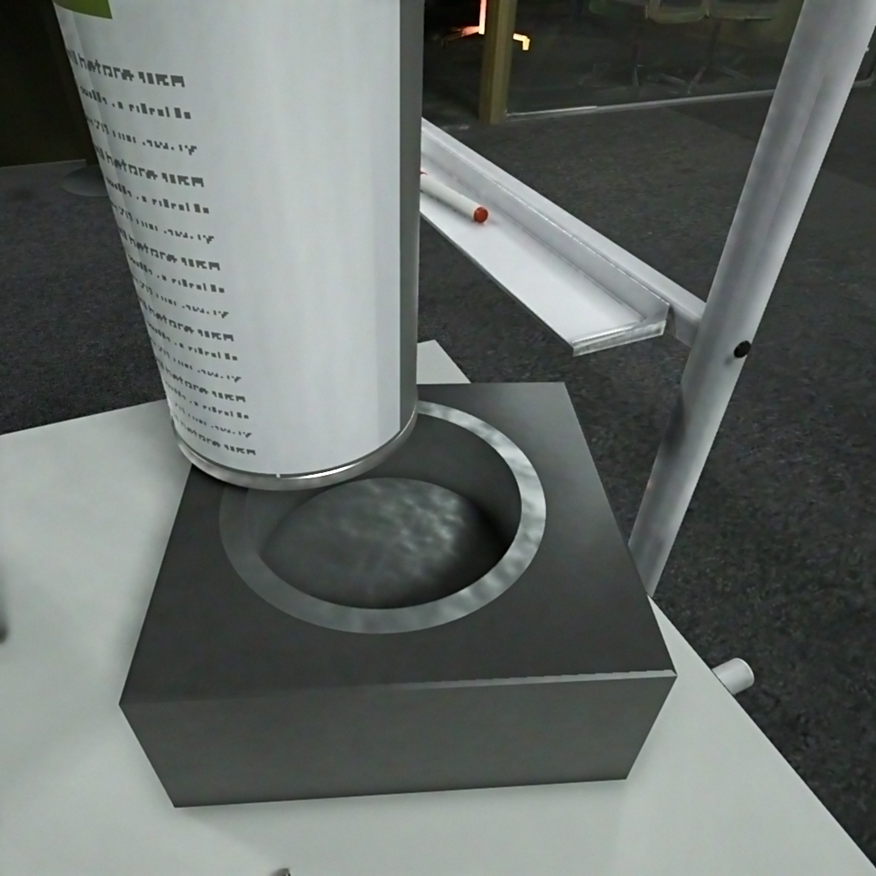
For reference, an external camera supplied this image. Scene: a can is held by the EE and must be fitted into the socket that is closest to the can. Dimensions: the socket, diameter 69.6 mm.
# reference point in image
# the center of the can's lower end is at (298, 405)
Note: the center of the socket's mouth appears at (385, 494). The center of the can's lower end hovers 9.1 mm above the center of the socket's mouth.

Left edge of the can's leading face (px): (174, 413)
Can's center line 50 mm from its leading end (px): (276, 229)
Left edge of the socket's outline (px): (244, 507)
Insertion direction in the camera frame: [-0.03, 0.76, 0.65]
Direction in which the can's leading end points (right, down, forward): [-0.04, 0.75, 0.66]
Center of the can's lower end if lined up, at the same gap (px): (384, 468)
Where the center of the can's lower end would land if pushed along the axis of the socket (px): (302, 430)

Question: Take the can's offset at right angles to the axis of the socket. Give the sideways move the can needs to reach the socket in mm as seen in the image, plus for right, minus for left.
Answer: +20.6 mm

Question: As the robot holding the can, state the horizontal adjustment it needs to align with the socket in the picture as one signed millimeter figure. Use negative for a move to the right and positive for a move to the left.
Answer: -20.6 mm

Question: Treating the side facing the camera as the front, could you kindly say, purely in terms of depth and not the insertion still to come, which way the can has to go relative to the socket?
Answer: Toward the front

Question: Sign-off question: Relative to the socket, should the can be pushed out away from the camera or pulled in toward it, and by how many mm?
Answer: In toward the camera, 28.1 mm

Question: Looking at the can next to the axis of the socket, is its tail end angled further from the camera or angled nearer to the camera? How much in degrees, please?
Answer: Nearer, 1°
